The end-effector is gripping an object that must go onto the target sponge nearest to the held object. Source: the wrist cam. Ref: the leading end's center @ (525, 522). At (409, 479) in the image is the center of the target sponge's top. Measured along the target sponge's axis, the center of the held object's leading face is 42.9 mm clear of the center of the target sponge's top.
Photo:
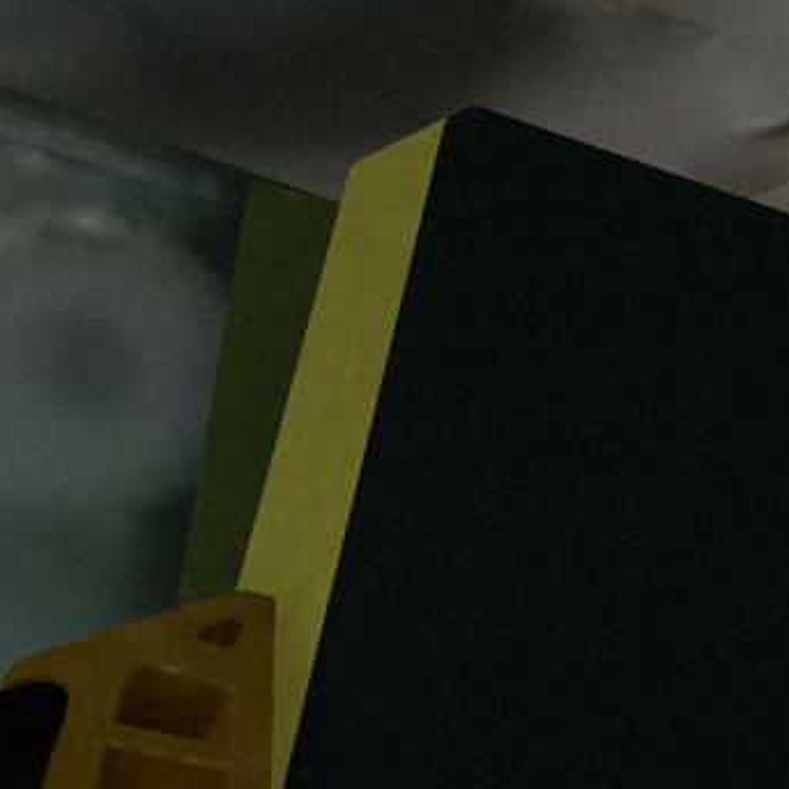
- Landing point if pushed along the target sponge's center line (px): (389, 534)
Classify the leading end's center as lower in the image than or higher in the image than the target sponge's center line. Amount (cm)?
Lower, 0.95 cm
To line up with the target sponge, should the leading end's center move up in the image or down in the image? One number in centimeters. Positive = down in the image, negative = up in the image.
-0.95
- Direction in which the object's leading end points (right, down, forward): [-0.45, 0.20, 0.87]
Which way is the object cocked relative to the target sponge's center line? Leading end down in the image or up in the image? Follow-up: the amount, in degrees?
Down, 1°
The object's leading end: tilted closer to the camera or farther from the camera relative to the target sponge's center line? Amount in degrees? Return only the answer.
Farther, 10°
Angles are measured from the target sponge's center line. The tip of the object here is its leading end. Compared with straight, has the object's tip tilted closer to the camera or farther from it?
Farther from the camera.
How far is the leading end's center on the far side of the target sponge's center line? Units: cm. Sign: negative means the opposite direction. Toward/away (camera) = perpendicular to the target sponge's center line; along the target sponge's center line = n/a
-0.54
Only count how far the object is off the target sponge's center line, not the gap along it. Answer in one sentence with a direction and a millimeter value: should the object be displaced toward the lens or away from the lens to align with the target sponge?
It should be displaced 5.4 mm away from the lens.
